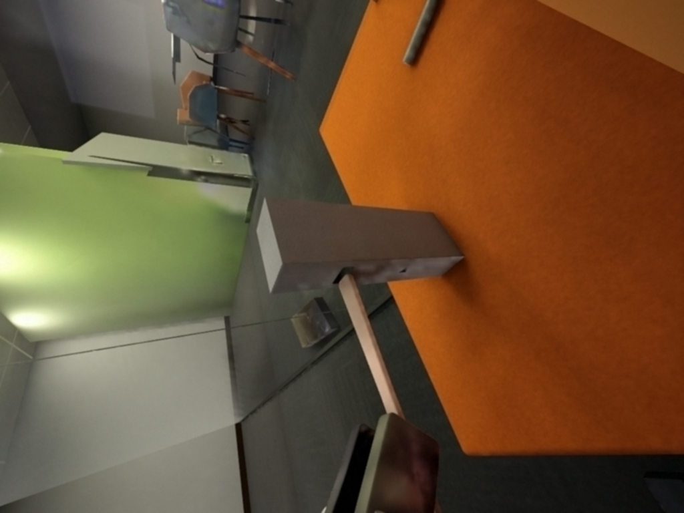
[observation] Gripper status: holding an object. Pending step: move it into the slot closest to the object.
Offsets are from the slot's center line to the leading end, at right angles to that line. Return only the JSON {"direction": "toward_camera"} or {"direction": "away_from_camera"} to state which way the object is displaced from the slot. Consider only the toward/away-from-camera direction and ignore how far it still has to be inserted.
{"direction": "away_from_camera"}

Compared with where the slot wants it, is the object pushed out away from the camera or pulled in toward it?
Pushed out

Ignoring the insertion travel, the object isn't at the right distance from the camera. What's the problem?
It's too far from the camera.
